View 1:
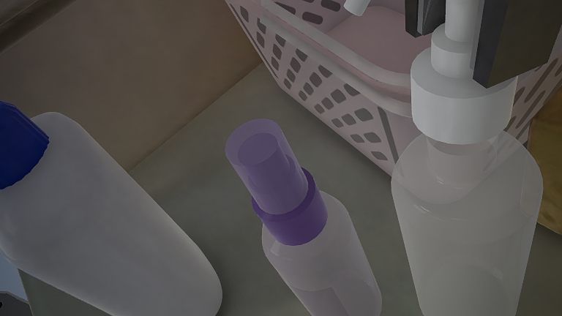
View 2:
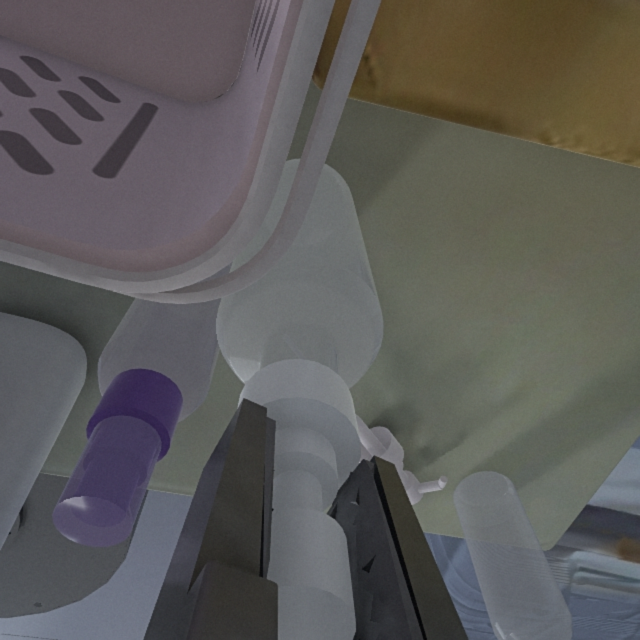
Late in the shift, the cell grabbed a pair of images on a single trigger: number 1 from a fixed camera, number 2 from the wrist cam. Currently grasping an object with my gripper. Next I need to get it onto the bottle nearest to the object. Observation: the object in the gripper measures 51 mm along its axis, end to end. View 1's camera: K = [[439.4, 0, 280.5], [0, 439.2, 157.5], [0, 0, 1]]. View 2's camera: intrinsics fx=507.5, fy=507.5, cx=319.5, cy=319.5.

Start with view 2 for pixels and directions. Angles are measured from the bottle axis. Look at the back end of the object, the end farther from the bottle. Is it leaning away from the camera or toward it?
Toward it
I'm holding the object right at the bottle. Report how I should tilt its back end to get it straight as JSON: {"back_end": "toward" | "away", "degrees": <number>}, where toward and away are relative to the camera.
{"back_end": "away", "degrees": 6}
